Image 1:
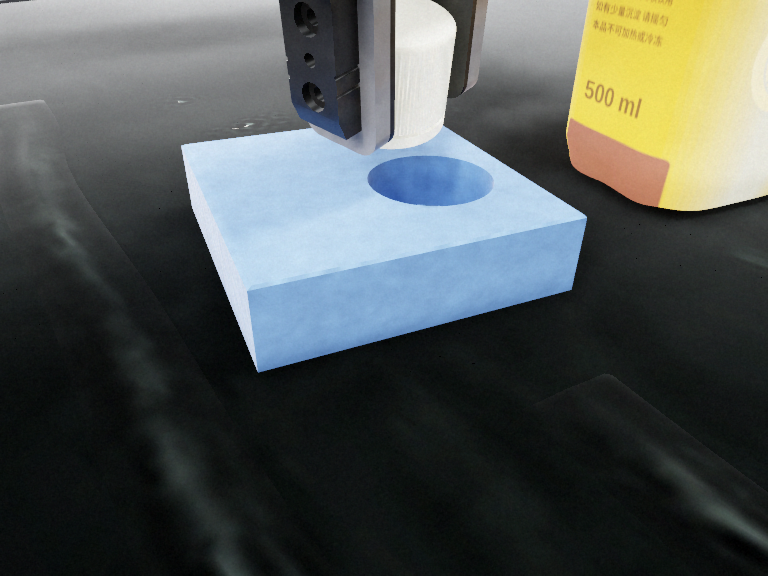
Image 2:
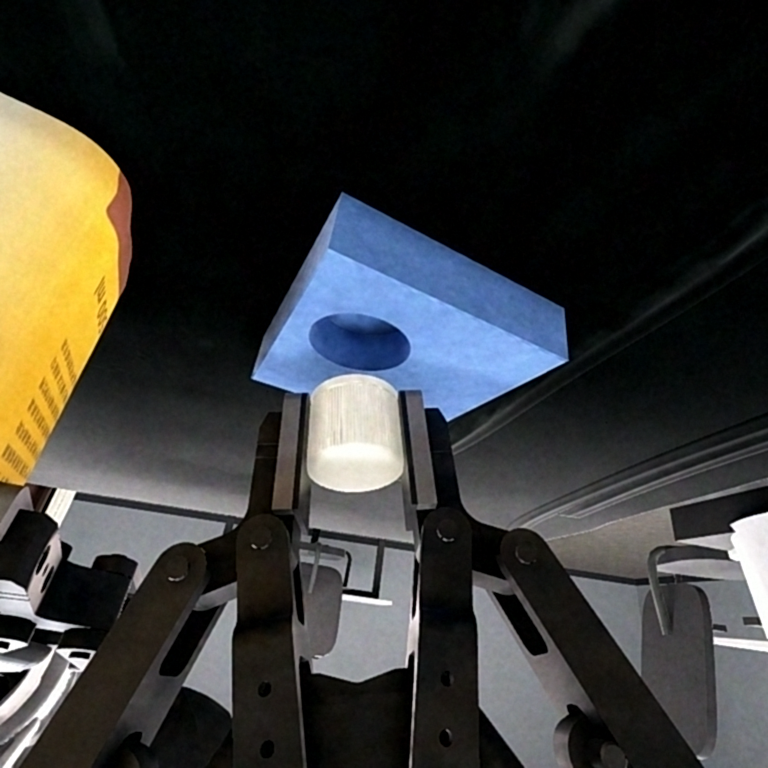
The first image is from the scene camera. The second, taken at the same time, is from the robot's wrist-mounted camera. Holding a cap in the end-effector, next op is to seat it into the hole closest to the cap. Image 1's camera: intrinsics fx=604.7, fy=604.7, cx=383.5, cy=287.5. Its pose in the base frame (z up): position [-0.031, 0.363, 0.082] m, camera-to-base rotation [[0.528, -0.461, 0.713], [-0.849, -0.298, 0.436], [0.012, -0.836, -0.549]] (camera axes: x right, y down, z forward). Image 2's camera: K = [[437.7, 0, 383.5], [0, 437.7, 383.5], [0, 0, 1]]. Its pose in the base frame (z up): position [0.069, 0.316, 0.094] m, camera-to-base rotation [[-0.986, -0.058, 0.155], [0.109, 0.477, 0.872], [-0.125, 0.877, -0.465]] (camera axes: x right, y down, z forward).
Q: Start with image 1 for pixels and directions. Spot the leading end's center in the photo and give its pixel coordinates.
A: (386, 115)
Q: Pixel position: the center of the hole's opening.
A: (430, 178)
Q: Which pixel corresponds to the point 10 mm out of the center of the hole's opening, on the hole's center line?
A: (432, 140)
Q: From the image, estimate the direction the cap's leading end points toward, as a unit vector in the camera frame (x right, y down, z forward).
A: [-0.05, 0.66, 0.75]
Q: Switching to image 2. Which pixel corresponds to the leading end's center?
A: (354, 402)
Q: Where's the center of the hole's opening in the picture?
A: (359, 345)
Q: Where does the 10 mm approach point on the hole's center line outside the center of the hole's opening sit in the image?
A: (354, 372)
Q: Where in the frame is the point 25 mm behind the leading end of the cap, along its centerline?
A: (356, 470)
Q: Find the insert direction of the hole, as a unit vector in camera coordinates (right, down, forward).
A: [0.12, -0.88, 0.46]
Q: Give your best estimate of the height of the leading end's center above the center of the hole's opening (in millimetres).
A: 13 mm
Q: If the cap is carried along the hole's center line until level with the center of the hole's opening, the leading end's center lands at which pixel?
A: (360, 368)
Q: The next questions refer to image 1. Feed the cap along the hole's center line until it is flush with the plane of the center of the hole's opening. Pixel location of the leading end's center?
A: (386, 164)
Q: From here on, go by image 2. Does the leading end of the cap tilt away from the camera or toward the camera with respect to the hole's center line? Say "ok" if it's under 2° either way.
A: Away
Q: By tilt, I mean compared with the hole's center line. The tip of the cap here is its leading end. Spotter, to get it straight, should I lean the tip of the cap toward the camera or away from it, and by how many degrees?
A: Toward the camera, 12°
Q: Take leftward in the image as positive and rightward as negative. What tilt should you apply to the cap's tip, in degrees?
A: -9°
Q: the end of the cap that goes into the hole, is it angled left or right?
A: left
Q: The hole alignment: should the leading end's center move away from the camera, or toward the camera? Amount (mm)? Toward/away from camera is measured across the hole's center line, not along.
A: Toward, 15 mm
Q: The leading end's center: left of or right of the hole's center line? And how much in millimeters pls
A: Right, 2 mm
